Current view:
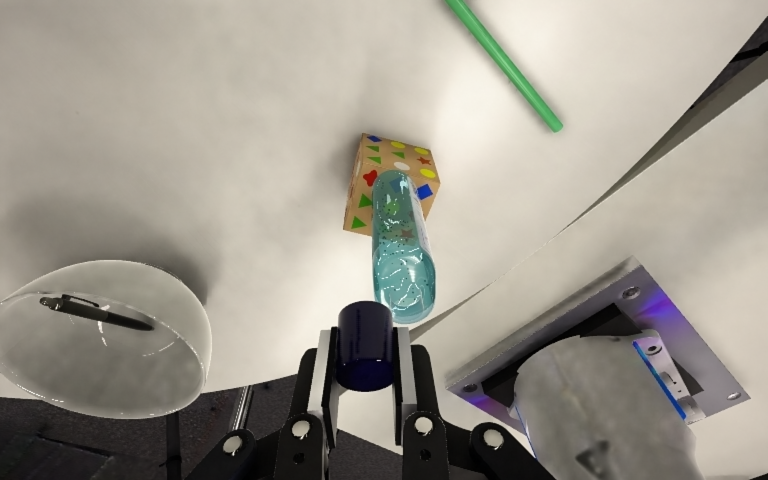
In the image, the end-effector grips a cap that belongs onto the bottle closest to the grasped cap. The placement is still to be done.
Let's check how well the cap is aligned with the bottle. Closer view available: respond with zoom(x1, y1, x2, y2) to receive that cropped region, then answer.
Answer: zoom(240, 220, 430, 410)
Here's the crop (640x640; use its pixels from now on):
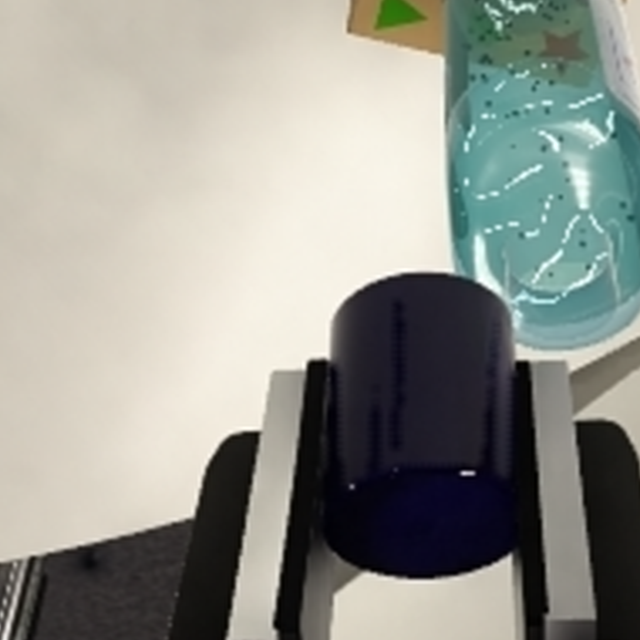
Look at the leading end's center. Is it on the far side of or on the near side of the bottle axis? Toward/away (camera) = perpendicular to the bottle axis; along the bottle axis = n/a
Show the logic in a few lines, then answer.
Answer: Leading end at (422, 329), bottle at (554, 250)
Gap along the axis ≈ 22.0 mm
Pushed straight on, it lands at (422, 208)
Its miss has a component of 50.3 px to the near side
Scale that way ≈ 5.36 px/mm
Offset = 50.3 / 5.36 = 9.4 mm
So: Near side
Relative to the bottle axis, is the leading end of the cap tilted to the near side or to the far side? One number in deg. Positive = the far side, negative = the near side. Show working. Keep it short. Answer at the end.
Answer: If it were straight, the cap would be seen about 47° from end-on
It's seen about 52° from end-on
Its tail end leans 52 - 47 = 5° to the far side, so its leading end points to the near side
So: -5
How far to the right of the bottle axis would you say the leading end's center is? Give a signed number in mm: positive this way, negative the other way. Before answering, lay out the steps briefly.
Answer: Leading end at (422, 329), bottle at (554, 250)
Gap along the axis ≈ 22.0 mm
Pushed straight on, it lands at (422, 208)
Its miss has a component of 129.7 px left
Scale that way ≈ 7.23 px/mm
Offset = 129.7 / 7.23 = 17.9 mm
So: -17.9
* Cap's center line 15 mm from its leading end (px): (425, 436)
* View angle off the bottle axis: 44°
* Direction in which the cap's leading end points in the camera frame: [-0.06, -0.65, 0.76]
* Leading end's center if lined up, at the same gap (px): (569, 371)
